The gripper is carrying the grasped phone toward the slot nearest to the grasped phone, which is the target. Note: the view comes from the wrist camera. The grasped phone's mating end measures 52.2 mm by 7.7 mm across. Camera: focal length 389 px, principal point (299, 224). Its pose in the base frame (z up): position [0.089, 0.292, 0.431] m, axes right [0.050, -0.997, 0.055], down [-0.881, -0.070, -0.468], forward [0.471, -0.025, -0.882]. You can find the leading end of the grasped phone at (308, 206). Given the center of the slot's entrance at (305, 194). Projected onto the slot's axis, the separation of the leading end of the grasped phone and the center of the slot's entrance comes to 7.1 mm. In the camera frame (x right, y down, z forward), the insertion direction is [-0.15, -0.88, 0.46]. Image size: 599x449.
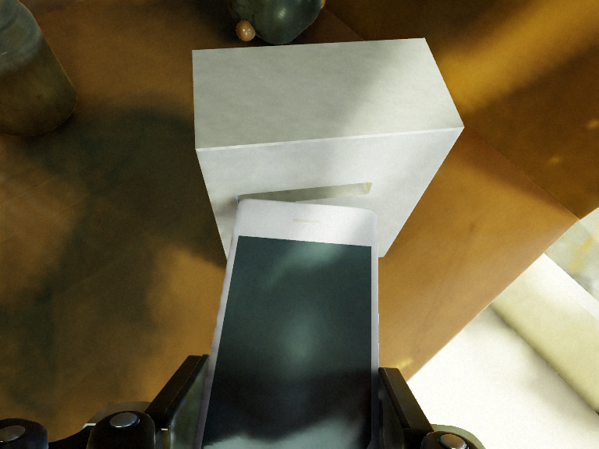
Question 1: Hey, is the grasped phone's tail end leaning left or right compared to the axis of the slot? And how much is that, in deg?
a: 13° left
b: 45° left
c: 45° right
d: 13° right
a

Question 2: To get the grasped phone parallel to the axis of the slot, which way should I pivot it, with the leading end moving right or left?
left

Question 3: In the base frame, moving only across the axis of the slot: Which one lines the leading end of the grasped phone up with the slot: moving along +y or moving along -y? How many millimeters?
0 mm

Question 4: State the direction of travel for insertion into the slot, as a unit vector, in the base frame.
[0.98, 0.20, 0.00]

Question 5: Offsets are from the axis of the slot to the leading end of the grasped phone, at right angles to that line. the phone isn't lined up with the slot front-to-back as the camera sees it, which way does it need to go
back, away from the camera

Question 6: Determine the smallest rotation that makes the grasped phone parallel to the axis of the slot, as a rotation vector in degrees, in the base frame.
[0, 1, 13]

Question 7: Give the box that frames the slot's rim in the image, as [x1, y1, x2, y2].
[236, 181, 373, 207]

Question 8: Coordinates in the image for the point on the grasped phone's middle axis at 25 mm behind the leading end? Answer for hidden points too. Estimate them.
(303, 268)

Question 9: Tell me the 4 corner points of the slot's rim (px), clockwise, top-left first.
(236, 195), (373, 181), (368, 194), (238, 207)

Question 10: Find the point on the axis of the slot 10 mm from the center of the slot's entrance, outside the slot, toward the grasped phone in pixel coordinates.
(309, 216)

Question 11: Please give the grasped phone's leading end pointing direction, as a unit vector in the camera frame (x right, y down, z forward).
[0.08, -0.88, 0.46]

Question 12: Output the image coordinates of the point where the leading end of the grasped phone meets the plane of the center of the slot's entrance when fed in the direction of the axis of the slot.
(305, 191)

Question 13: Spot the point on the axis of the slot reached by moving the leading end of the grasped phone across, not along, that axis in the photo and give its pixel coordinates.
(308, 210)
